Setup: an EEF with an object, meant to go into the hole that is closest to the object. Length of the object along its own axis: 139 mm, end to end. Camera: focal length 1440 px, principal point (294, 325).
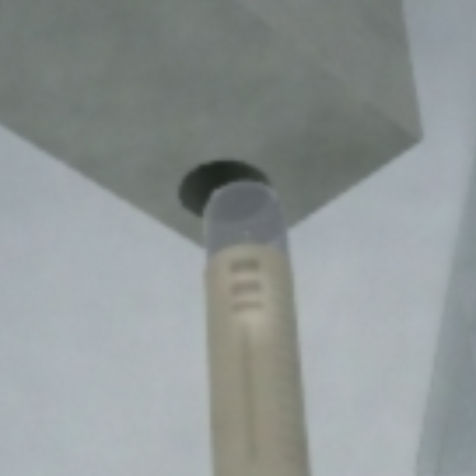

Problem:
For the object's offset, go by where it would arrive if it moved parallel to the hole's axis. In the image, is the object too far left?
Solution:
No
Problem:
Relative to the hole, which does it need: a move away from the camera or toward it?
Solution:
away
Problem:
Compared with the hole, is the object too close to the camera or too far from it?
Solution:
Too close
